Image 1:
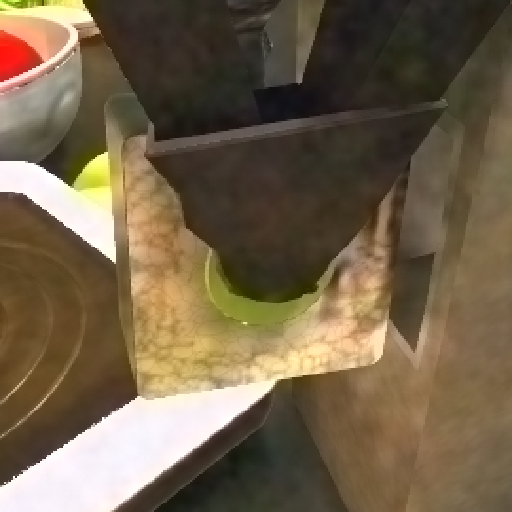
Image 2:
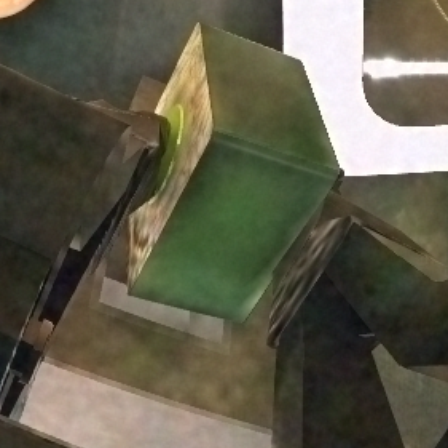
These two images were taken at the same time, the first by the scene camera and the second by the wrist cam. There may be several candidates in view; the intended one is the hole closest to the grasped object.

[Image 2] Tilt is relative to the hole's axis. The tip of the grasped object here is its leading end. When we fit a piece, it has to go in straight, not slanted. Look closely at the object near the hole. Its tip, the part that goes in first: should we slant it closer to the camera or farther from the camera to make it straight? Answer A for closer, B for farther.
A
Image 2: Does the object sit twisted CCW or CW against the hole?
It sits twisted 10° CCW.
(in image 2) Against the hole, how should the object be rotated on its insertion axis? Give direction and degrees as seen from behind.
Clockwise 10°
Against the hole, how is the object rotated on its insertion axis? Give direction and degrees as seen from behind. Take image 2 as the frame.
Anticlockwise 10°
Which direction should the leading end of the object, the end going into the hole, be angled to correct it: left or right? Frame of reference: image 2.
right
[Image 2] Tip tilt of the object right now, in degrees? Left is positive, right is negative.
+3°
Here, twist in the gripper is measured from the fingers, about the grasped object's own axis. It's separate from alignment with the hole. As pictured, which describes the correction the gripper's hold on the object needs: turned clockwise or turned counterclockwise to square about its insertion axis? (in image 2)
It needs to be turned clockwise.
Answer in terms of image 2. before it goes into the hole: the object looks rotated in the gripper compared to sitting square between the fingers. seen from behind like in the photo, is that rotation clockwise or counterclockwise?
counterclockwise
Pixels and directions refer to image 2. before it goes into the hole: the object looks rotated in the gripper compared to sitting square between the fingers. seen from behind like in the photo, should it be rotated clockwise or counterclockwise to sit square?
clockwise
